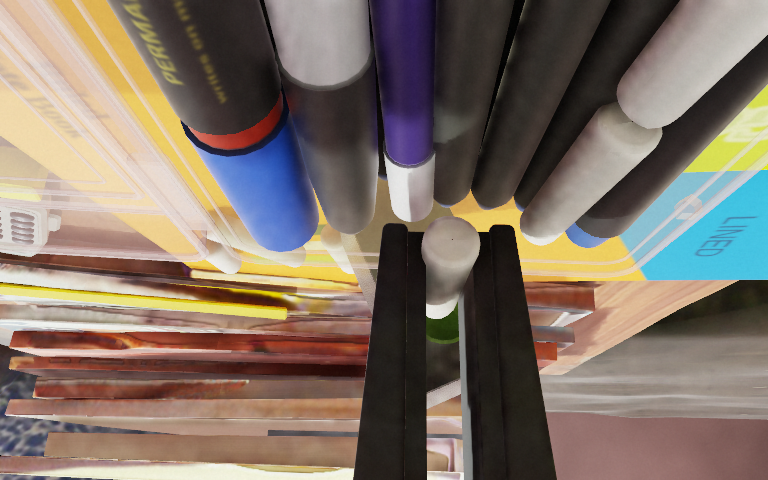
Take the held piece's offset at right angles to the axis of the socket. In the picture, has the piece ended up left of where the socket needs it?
Yes
